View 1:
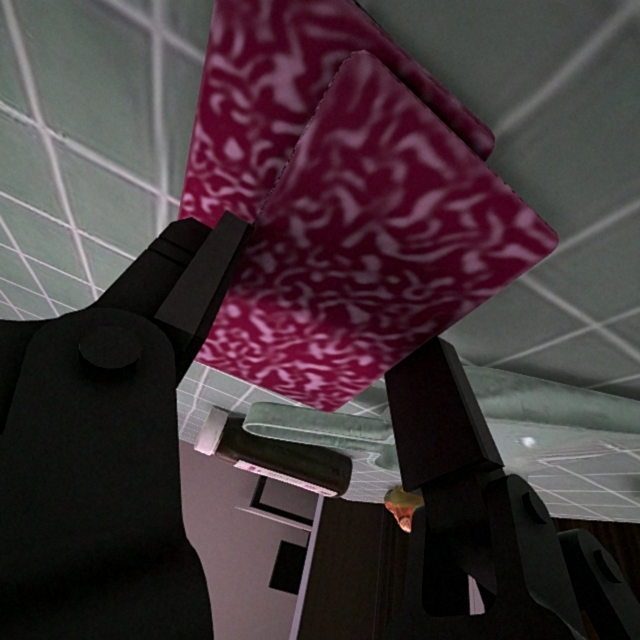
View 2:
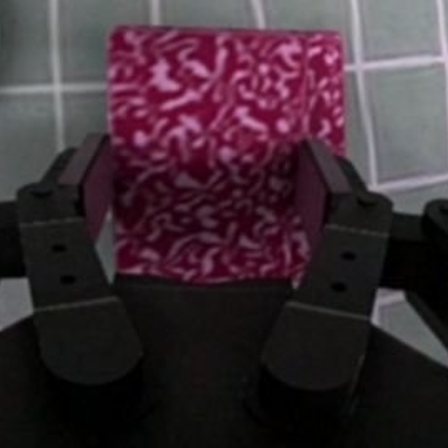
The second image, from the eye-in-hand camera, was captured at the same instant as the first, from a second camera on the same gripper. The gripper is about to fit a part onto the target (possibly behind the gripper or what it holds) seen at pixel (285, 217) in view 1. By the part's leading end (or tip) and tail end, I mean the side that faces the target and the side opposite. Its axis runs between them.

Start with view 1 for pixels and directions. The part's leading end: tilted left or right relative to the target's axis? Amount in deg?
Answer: left, 8°

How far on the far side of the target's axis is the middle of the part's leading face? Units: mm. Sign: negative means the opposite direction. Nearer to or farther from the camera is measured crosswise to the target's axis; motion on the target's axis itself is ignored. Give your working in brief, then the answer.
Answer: View 1: leading end at (335, 305), target at (285, 217)
View 2: leading end at (205, 172), target at (266, 164)
Let g be the gap along the axis, d the offset away from view 1's camera, and s the offset to the right in view 1
s ≈ 21.6 mm
In view 1 it looks 12.7 mm out along the axis: 0.65 g + 0.75 d - 0.14 s = 12.7
In view 2 it looks -13.9 mm out along the axis: 0.23 g - 0.73 d - 0.64 s = -13.9
Solving: g = 17.7 mm, d = 5.7 mm
So: 5.7

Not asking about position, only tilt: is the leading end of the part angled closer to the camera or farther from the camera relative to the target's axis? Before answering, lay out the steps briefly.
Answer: Leading end at (335, 305)
10 mm back along its center line: (335, 331)
If it were straight, that would be at (326, 335)
The difference has a component of 5.8 px closer to the camera
At about 2.29 px/mm, that's 5.8 / 2.29 = 2.5 mm
Its tail end leans asin(2.5 / 10) = 14° that way, so its leading end points farther from the camera
So: farther

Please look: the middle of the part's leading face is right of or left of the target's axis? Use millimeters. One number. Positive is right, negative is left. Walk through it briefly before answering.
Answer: Leading end at (335, 305), target at (285, 217)
Gap along the axis ≈ 17.9 mm
Pushed straight on, it lands at (348, 260)
Its miss has a component of 74.2 px right
Scale that way ≈ 3.44 px/mm
Offset = 74.2 / 3.44 = 21.6 mm
So: 21.6

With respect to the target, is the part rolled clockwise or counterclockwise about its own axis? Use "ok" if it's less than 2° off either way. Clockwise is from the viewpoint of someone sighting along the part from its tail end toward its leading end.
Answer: ok

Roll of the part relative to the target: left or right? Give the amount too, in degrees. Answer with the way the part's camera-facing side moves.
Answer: right, 1°
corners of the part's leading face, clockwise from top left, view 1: (354, 37), (560, 237), (327, 410), (182, 351)
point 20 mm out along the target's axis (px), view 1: (259, 265)
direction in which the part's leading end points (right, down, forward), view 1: [0.04, -0.67, 0.74]
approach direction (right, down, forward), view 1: [0.25, -0.78, 0.57]
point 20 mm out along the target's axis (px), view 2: (279, 172)
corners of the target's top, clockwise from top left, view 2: (182, 34), (344, 35), (342, 278), (184, 288)
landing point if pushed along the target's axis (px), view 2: (201, 164)

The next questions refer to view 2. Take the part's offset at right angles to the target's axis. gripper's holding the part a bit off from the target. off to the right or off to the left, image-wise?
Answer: to the left

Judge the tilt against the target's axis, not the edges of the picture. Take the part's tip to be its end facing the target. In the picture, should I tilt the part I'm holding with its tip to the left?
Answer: Yes

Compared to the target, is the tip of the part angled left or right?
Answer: Right.
